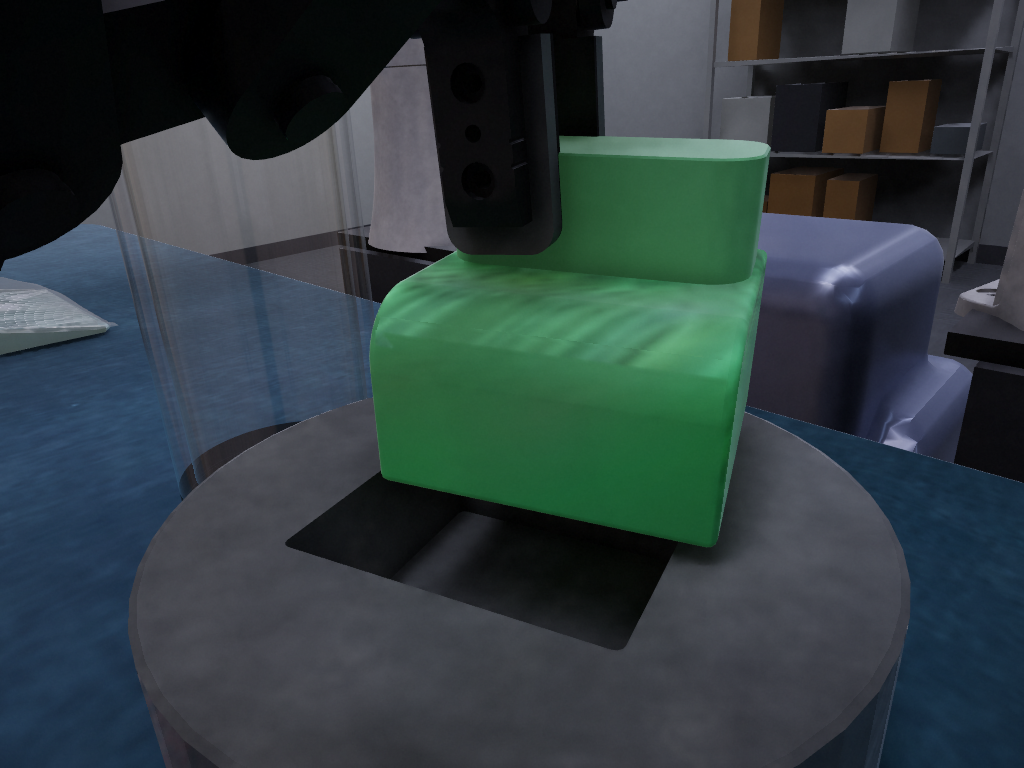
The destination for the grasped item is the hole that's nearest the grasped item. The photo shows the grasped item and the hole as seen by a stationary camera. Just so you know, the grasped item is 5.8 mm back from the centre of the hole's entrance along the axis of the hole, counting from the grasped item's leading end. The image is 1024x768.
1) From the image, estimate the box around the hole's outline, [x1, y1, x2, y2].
[280, 415, 717, 653]
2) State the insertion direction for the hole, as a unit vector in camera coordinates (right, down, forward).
[0.04, 0.93, 0.38]
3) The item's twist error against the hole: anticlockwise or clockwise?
The twist error is anticlockwise.
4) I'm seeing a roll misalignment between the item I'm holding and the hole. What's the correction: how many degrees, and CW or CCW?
6° CW
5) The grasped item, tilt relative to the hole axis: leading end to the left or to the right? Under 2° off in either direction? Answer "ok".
ok
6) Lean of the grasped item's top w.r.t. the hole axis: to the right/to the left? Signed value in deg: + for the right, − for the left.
1
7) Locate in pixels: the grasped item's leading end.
(580,438)
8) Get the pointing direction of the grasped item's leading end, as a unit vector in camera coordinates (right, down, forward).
[0.02, 0.91, 0.42]
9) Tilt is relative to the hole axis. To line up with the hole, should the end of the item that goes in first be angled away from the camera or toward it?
toward
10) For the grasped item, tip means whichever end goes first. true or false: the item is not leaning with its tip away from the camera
false
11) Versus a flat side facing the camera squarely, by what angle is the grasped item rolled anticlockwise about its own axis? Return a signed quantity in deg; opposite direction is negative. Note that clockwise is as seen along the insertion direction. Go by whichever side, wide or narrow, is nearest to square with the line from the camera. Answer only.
-16
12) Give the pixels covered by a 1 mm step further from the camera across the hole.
2.7
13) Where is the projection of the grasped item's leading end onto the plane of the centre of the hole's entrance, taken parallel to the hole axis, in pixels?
(580,462)
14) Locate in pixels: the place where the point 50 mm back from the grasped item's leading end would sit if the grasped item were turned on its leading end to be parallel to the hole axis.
(578,203)
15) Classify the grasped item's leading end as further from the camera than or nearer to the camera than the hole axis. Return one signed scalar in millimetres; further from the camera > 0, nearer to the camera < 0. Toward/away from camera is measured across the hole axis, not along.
16.1
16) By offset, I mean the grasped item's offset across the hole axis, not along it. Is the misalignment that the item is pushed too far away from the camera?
Yes
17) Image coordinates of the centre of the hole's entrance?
(515,501)
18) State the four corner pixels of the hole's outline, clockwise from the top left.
(280,545), (454,415), (717,464), (622,653)
